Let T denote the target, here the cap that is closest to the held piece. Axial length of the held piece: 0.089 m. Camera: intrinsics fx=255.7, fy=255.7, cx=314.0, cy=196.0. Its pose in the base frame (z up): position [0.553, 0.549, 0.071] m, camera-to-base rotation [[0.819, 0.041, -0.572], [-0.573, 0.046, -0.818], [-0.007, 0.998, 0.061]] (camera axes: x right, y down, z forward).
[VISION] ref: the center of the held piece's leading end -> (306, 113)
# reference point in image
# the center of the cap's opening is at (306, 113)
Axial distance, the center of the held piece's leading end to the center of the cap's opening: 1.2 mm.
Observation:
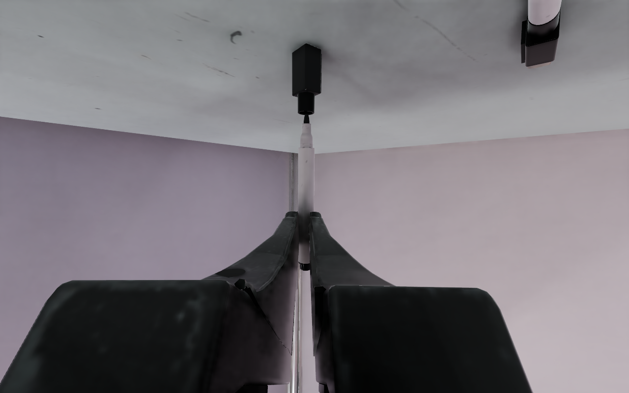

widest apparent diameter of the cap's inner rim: 13 px
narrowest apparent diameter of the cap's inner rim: 4 px
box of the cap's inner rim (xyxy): [299, 111, 312, 114]
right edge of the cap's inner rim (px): (312, 113)
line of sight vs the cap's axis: 75.5°
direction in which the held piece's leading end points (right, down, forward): [0.01, -0.99, -0.16]
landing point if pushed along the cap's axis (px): (306, 111)

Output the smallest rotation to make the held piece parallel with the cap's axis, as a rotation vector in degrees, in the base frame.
[-5, 4, 0]

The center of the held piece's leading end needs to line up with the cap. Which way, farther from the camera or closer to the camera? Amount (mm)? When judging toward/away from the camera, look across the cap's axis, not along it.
2.9 mm farther

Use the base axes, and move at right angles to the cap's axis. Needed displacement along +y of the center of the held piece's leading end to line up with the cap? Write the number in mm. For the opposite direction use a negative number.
-2.2

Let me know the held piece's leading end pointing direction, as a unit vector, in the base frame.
[0.06, 0.08, -0.99]

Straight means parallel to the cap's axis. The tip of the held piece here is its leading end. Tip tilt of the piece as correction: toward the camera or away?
As correction, the tip should be tilted 5.8° away from the camera.

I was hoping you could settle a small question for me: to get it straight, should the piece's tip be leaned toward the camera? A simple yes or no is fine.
No

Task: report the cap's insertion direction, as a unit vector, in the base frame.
[0.00, 0.00, -1.00]

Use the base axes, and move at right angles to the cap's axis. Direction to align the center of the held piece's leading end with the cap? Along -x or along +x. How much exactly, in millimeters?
2.0 mm -x
